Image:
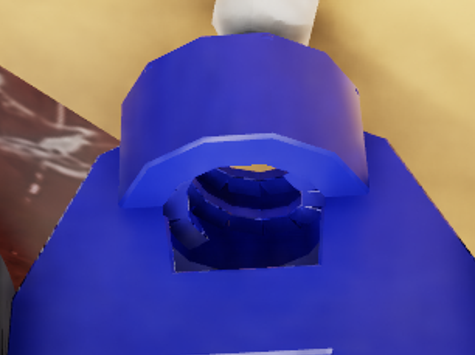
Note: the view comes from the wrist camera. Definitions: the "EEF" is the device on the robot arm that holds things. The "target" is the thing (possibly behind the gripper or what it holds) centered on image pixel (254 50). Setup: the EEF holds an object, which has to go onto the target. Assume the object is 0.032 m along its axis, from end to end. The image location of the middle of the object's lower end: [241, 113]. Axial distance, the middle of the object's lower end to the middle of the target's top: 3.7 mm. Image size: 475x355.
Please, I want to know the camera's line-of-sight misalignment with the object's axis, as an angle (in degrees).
47°

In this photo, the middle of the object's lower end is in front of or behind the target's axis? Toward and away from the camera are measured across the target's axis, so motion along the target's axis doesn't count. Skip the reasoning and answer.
Behind

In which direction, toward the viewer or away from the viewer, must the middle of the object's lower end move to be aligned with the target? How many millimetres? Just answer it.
Toward, 5 mm

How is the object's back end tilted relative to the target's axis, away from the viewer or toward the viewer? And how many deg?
Toward, 5°

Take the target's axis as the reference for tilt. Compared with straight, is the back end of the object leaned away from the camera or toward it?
Toward the camera

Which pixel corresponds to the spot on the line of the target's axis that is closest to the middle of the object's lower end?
[246, 81]

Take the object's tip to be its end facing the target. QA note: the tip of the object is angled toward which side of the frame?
Left

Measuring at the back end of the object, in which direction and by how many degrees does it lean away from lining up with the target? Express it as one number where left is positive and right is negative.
-13°

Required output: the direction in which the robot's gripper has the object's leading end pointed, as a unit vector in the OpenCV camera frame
[-0.01, -0.72, 0.70]

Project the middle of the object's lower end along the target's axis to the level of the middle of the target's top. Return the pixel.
[249, 83]
